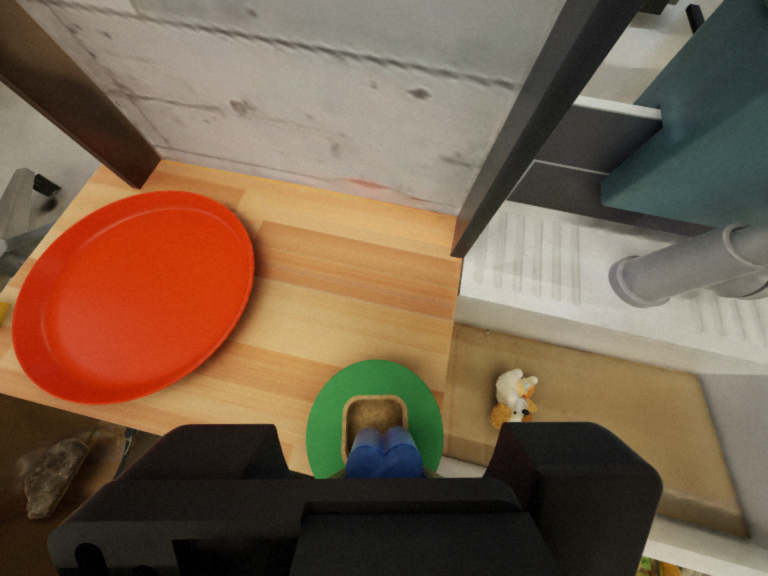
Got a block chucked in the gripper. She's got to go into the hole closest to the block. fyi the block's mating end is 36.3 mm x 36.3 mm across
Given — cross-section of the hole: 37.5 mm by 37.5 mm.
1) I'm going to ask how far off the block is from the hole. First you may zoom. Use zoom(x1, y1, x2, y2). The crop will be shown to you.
zoom(270, 346, 500, 576)
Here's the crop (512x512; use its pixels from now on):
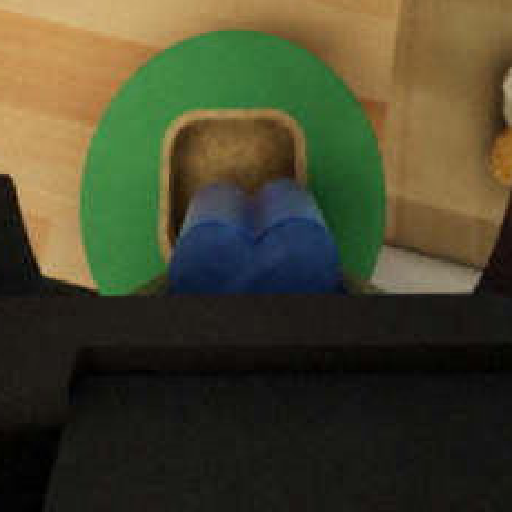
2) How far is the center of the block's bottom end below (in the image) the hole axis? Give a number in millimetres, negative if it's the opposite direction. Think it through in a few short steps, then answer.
Leading end at [253, 254], hole at [234, 189]
Gap along the axis ≈ 3.8 mm
Pushed straight in, it lands at [253, 249]
Its miss has a component of 60.5 px down in the image
Scale that way ≈ 4.07 px/mm
Offset = 60.5 / 4.07 = 14.9 mm
Answer: 14.9
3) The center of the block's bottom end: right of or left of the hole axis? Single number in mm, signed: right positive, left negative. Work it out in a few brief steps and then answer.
Leading end at [253, 254], hole at [234, 189]
Gap along the axis ≈ 3.8 mm
Pushed straight in, it lands at [253, 249]
Its miss has a component of 19.4 px right
Scale that way ≈ 3.53 px/mm
Offset = 19.4 / 3.53 = 5.5 mm
Answer: 5.5
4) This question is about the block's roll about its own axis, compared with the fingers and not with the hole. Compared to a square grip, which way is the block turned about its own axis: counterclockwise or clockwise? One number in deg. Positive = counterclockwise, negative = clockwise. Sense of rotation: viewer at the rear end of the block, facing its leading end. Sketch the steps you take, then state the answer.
Across its leading end, its midline runs from [186, 257] to [319, 251]
Square in the fingers, that would run from [186, 255] to [319, 253]
So it's rolled about 2° counterclockwise
Answer: 2
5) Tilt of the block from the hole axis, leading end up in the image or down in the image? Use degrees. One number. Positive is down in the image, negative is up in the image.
0
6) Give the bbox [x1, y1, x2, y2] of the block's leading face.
[186, 176, 324, 339]
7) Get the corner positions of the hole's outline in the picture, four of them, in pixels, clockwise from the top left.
[171, 119], [296, 117], [301, 264], [166, 267]
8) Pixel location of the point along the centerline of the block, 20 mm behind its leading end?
[254, 283]
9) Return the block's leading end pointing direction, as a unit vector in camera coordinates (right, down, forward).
[-0.01, 0.33, 0.94]
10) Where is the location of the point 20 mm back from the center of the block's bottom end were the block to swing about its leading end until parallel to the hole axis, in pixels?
[255, 284]
